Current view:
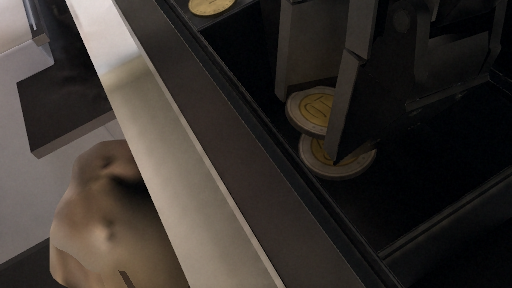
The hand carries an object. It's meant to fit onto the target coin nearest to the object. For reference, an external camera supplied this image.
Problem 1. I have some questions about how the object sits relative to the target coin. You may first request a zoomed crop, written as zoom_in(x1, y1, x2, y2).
zoom_in(210, 40, 400, 230)
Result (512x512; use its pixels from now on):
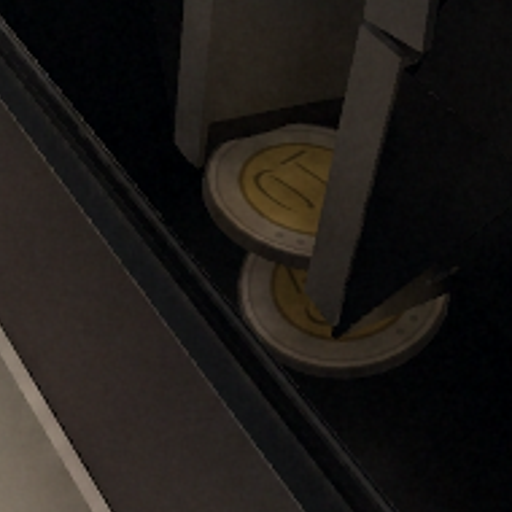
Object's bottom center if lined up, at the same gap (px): x=338, y=235
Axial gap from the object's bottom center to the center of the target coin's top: 9.5 mm
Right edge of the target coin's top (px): x=450, y=272
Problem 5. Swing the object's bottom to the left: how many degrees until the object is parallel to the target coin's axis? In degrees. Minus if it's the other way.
-15
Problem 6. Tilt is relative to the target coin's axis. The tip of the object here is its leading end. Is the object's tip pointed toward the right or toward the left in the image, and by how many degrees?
Toward the left, 15°
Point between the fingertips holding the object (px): x=338, y=191
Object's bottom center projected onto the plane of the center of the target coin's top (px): x=312, y=244
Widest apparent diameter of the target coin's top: 213 px
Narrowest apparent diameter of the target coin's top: 169 px
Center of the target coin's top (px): x=341, y=280
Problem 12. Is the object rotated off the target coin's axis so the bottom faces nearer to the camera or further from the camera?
Nearer
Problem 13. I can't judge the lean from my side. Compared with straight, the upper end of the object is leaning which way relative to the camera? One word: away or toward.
away
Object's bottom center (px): x=308, y=198
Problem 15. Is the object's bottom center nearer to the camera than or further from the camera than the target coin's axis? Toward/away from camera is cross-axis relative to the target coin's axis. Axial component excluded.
Further
